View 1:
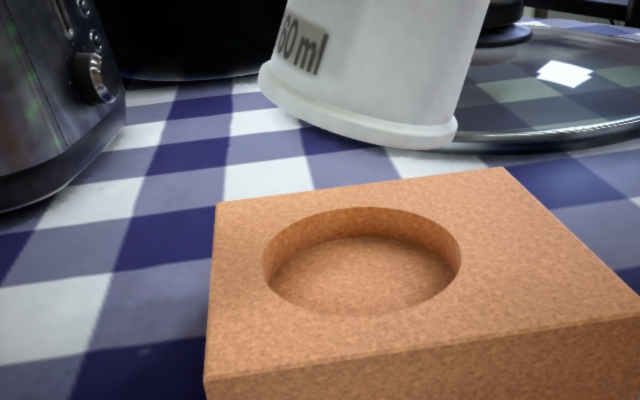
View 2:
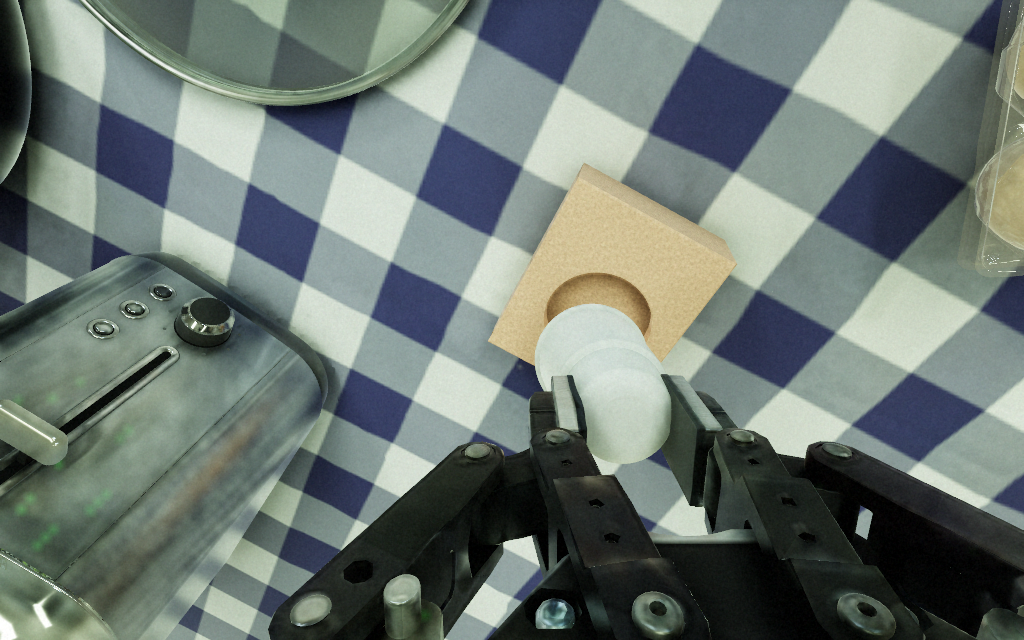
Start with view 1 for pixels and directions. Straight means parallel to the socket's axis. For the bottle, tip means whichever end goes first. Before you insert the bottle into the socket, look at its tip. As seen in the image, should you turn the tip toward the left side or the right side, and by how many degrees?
The right side, 19 degrees
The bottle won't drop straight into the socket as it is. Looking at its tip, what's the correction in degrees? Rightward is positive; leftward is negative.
+19°
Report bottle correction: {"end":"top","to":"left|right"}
{"end":"top","to":"left"}
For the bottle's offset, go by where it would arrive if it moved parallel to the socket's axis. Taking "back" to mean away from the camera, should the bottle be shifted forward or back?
forward
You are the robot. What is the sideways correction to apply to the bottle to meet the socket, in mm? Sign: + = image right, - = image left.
-1 mm
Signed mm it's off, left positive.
-1 mm
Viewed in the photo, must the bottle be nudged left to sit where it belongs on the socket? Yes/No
Yes
